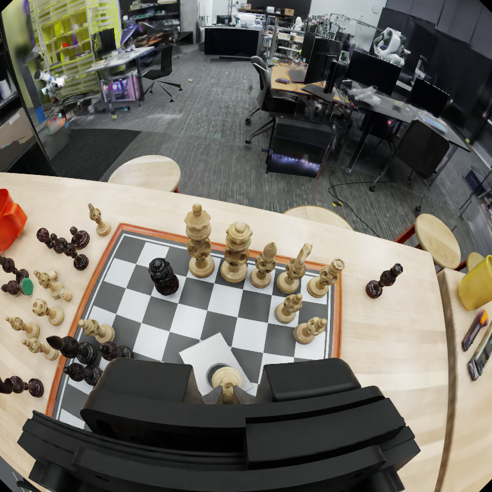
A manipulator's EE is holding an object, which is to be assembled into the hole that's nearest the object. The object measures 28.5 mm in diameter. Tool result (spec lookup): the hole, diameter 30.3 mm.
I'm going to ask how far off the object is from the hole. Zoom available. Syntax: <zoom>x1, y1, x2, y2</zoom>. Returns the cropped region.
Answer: <zoom>180, 350, 280, 450</zoom>
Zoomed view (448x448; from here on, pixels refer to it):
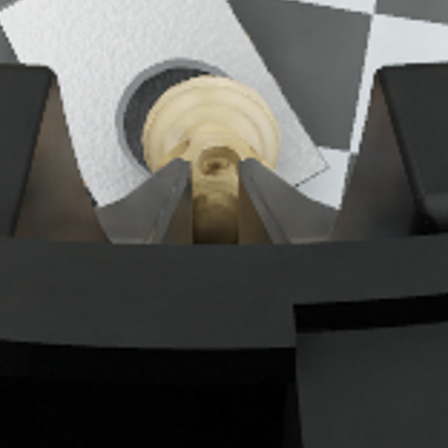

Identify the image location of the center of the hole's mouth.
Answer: (183, 124)

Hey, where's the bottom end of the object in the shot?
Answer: (211, 140)

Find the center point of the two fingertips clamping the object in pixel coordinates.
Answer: (211, 179)

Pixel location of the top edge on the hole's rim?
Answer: (184, 58)

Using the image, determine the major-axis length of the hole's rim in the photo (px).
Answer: 137 px

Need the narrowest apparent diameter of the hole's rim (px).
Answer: 131 px

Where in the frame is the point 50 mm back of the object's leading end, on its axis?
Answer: (214, 202)

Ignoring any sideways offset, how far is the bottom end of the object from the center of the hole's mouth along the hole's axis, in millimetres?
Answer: Unclear from nearly end-on: roughly 12 to 37 mm. A look from the side would help.

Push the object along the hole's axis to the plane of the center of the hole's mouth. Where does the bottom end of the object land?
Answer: (210, 141)

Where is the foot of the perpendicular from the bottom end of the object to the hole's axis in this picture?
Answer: (182, 122)

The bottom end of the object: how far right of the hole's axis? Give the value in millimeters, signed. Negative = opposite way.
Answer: 6.0

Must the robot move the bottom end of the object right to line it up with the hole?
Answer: No

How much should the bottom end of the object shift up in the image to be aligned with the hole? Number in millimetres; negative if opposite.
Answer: 3.7

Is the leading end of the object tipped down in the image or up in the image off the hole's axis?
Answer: Up

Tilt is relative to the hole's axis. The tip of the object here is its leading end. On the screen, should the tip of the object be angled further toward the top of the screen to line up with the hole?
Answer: No
